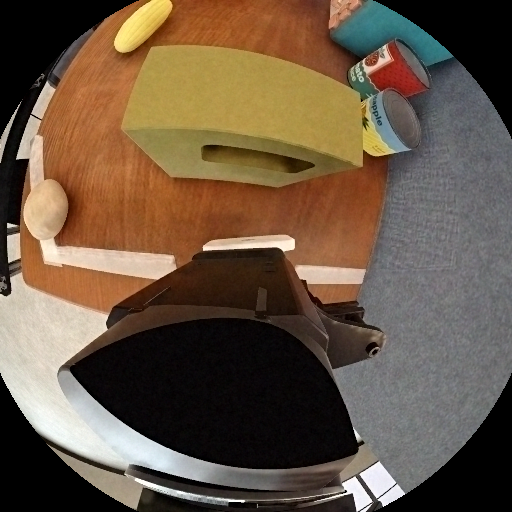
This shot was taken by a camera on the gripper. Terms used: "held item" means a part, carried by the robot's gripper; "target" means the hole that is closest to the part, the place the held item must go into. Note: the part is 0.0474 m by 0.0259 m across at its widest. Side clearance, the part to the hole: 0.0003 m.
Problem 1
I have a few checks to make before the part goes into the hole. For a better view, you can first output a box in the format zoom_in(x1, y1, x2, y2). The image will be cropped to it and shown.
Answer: zoom_in(120, 80, 330, 290)
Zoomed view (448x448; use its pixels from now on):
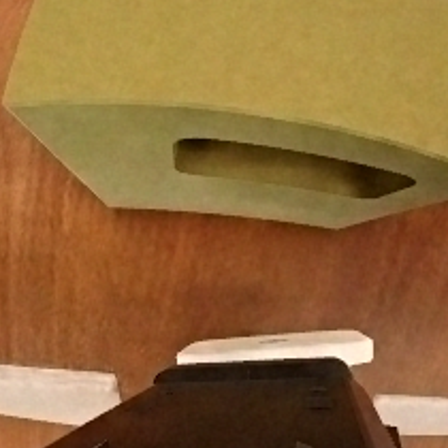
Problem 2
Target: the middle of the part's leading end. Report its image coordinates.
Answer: [273, 340]
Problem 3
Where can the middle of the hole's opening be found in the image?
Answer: [291, 171]
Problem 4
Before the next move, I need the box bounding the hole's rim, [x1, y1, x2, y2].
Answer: [171, 135, 427, 201]
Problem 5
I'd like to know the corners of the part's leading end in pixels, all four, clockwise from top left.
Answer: [171, 356], [192, 341], [354, 328], [377, 340]
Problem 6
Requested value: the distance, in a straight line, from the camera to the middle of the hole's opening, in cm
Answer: 8.8 cm
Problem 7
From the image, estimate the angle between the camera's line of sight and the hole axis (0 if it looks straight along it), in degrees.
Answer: 74
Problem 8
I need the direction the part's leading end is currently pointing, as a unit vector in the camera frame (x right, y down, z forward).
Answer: [-0.07, -0.97, -0.22]
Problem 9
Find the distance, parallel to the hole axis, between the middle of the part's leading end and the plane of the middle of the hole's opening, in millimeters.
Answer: 38 mm
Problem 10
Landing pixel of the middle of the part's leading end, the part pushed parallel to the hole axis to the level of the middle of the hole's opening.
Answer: [288, 192]
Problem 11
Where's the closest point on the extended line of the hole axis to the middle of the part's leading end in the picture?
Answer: [272, 353]
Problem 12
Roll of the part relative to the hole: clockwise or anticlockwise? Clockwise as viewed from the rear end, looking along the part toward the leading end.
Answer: anticlockwise
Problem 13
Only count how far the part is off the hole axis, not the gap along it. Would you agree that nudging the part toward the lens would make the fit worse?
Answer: No
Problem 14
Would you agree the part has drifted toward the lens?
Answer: No
